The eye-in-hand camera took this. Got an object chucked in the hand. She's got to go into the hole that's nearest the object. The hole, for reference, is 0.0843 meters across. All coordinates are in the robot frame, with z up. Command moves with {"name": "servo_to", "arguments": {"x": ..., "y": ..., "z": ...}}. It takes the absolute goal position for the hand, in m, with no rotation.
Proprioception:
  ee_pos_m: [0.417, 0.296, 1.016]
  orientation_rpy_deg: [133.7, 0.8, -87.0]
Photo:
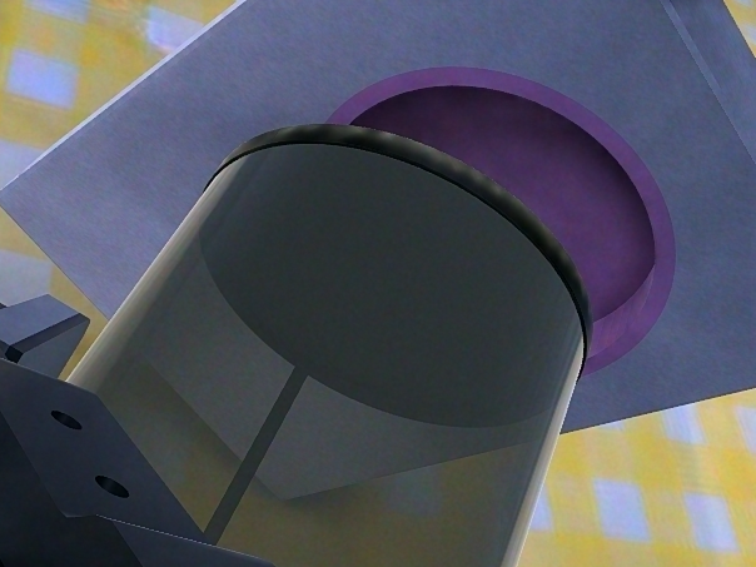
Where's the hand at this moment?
[0.417, 0.296, 1.016]

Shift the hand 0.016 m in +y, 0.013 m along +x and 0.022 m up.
{"name": "servo_to", "arguments": {"x": 0.430, "y": 0.312, "z": 1.038}}
